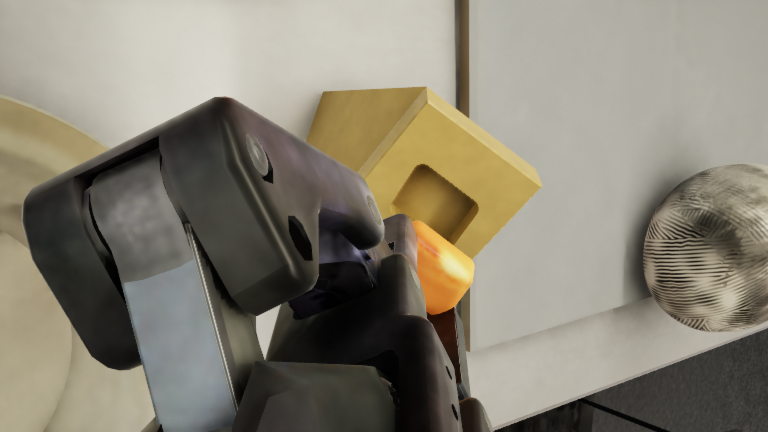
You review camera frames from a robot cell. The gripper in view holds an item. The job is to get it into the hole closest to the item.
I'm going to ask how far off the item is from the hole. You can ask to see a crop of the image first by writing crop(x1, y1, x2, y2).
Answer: crop(310, 140, 510, 340)
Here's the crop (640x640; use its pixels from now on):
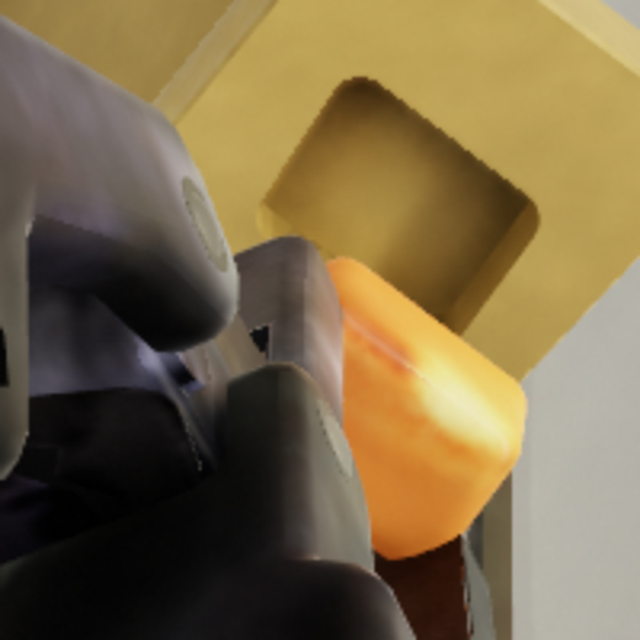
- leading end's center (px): (387, 379)
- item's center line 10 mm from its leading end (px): (381, 440)
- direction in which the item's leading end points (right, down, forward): [0.11, -0.43, 0.90]
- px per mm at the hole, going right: 10.4
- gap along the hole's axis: 32.6 mm
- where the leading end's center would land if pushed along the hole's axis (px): (376, 209)
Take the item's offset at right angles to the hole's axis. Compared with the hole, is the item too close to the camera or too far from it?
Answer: Too close
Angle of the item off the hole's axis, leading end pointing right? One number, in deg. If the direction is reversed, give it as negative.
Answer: 4
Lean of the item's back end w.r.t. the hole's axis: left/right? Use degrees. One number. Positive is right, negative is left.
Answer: -4
